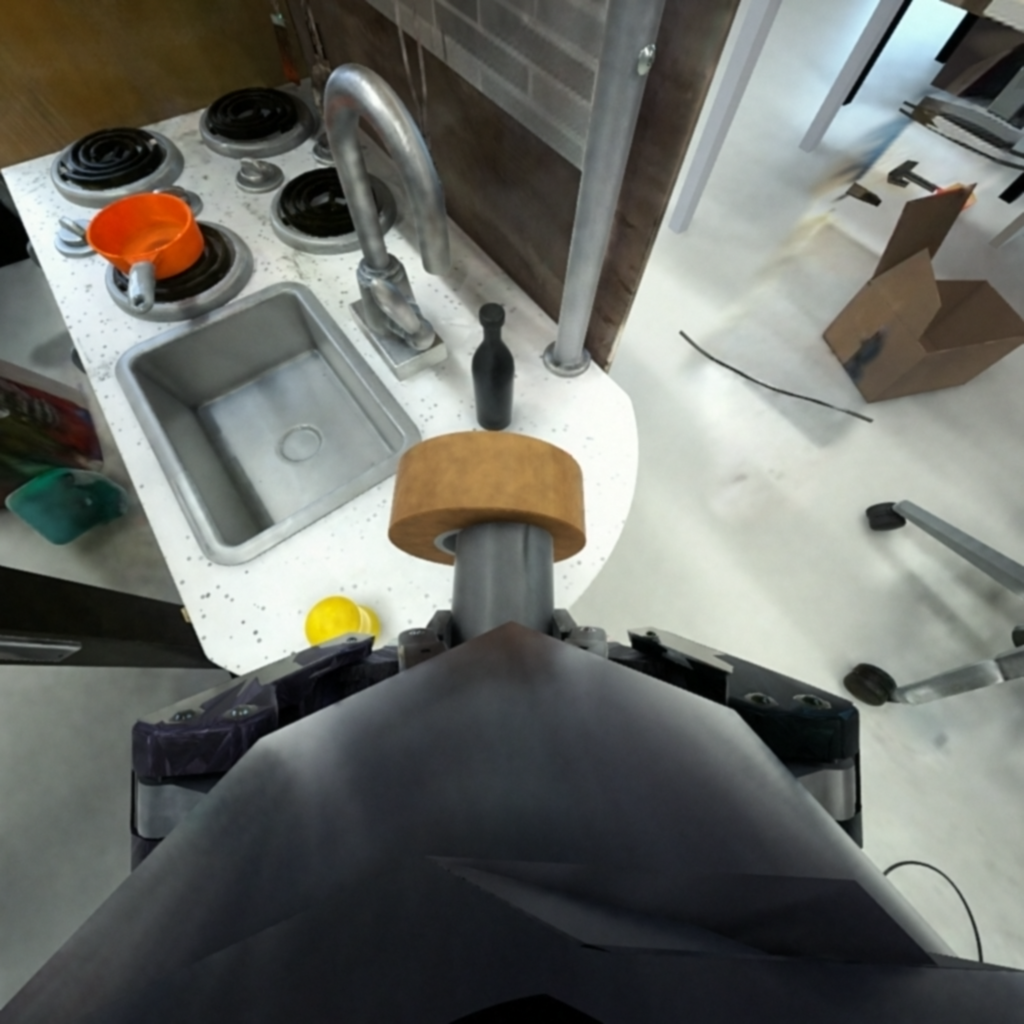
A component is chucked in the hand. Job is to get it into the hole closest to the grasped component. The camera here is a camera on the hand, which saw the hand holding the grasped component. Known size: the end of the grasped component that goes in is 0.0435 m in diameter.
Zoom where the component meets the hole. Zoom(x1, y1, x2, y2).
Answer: zoom(350, 470, 570, 690)
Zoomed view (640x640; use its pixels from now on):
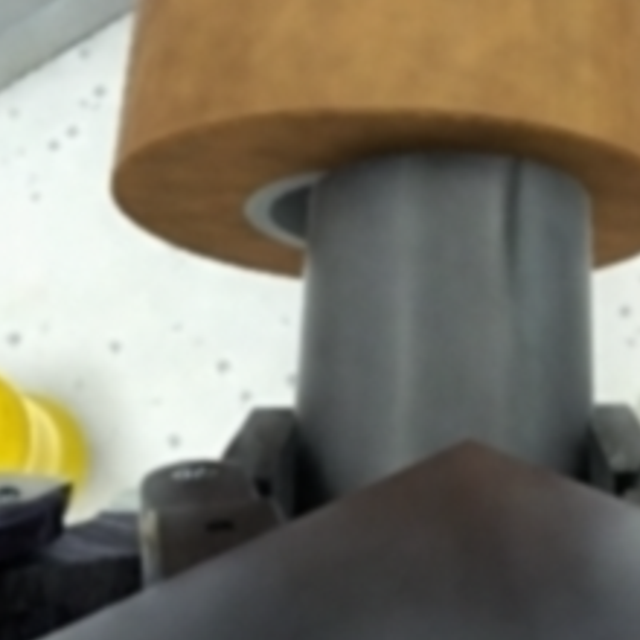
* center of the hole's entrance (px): [401, 220]
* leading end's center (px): [450, 199]
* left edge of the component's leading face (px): [310, 195]
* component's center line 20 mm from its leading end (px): [447, 326]
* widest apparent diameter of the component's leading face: 280 px
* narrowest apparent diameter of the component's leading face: 90 px
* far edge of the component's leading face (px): [446, 239]
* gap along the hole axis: 1.5 mm
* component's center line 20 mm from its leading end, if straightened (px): [447, 326]

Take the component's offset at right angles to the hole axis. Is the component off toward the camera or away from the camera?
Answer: toward the camera

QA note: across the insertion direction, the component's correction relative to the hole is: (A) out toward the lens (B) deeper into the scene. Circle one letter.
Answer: B

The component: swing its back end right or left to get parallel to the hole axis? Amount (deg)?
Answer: 0.2° left
